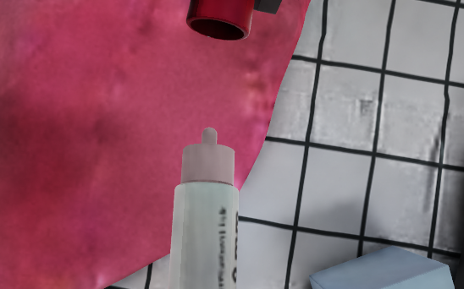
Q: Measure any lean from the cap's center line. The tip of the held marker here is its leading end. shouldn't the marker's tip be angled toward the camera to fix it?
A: yes
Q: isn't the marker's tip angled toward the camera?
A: no
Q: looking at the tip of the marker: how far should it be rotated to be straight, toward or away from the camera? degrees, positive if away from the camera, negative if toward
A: -15°
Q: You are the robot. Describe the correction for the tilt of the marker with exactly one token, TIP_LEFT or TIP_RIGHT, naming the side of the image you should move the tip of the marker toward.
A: TIP_RIGHT
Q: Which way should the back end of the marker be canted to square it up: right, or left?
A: It should be canted left.
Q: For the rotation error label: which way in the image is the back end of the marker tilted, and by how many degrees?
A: Right, 7°
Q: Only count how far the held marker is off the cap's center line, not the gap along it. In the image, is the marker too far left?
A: No
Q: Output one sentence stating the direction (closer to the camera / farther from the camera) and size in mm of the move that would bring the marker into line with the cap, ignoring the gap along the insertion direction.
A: Move it 3.3 mm farther from the camera.
